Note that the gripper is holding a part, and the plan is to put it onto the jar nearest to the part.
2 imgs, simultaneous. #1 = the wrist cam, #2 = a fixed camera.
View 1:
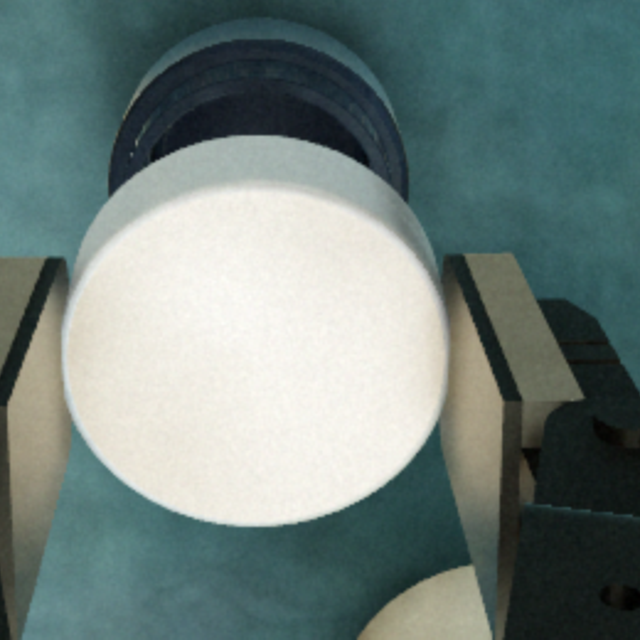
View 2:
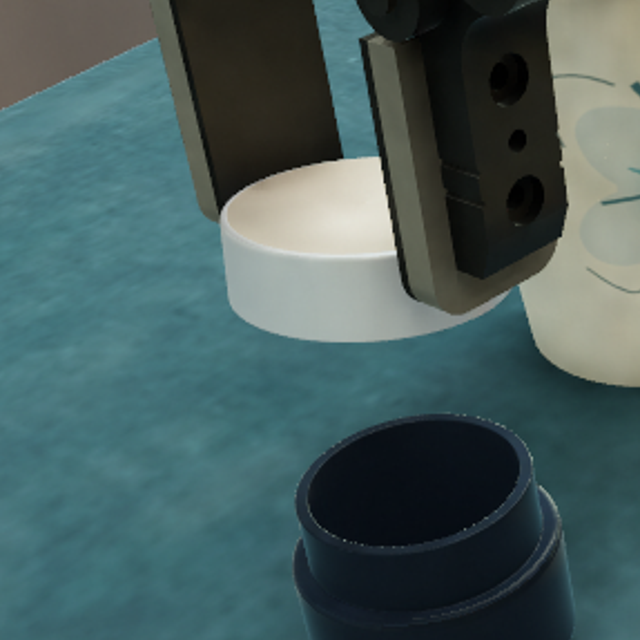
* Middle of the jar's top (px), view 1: (257,212)

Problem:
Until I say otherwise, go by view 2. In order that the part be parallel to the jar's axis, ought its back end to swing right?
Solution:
No

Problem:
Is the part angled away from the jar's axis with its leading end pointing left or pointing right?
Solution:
Left
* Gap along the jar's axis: 33.5 mm
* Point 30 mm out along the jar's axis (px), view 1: (253,291)

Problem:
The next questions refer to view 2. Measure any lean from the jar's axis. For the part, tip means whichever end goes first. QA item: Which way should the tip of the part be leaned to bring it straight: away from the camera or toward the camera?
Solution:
The tip should be leaned 6° away from the camera.

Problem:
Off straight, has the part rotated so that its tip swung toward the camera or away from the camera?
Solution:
Toward the camera
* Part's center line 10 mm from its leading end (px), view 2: (366,217)
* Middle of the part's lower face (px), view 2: (372,284)
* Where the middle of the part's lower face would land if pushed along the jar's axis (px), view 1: (259,213)
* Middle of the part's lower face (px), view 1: (255,304)

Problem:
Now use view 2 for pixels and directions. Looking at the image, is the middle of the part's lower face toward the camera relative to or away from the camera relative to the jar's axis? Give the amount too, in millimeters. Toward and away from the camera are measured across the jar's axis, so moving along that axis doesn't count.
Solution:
Away, 0.4 mm
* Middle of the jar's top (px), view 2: (413,480)
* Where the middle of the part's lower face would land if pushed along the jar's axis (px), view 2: (412,478)
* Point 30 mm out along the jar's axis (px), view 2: (377,306)
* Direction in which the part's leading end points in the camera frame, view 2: [0.04, 0.90, 0.43]
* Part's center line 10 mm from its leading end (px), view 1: (256,353)

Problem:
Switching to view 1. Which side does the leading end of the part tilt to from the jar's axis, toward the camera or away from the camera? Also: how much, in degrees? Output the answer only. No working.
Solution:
Toward, 9 deg

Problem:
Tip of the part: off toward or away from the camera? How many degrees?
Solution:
Toward, 9°
